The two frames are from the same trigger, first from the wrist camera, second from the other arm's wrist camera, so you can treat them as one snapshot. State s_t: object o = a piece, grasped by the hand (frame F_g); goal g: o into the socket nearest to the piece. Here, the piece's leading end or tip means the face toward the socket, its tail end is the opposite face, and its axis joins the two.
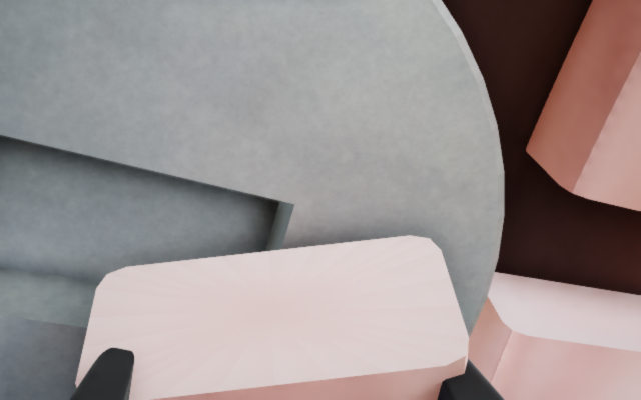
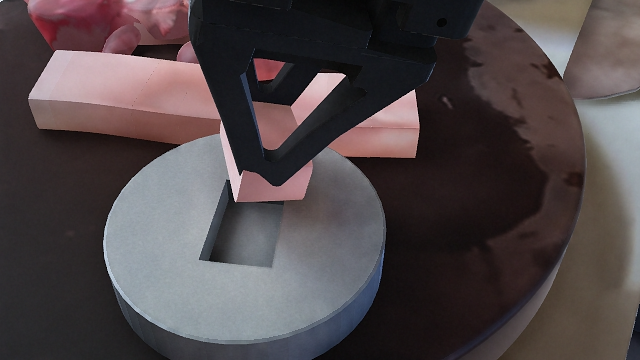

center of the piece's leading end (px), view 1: (281, 320)
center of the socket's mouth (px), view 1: (122, 253)
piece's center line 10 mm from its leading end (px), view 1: (285, 385)
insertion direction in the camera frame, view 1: [-0.10, -0.43, 0.90]
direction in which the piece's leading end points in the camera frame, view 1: [-0.08, -0.62, 0.78]
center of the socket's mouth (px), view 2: (246, 221)
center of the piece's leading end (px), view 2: (258, 166)
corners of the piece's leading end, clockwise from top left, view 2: (217, 132), (278, 132), (301, 201), (235, 204)
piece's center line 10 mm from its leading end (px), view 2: (262, 146)
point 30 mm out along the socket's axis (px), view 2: (240, 161)
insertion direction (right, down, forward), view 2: [-0.01, 0.71, 0.71]
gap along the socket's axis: 0.0076 m
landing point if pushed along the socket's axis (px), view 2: (259, 180)
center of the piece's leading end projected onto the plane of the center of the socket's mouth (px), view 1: (278, 287)
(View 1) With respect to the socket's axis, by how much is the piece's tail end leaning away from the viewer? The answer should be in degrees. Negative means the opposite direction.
13
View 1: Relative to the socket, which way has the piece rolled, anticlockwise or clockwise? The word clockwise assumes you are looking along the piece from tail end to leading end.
anticlockwise
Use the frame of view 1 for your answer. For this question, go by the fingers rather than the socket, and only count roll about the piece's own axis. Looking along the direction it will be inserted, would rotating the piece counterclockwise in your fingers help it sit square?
No
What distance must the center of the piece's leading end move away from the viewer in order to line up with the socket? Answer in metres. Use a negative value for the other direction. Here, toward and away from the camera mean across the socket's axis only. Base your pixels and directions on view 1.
-0.0037
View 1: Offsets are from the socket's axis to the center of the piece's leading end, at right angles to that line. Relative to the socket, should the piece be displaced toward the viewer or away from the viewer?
Toward the viewer
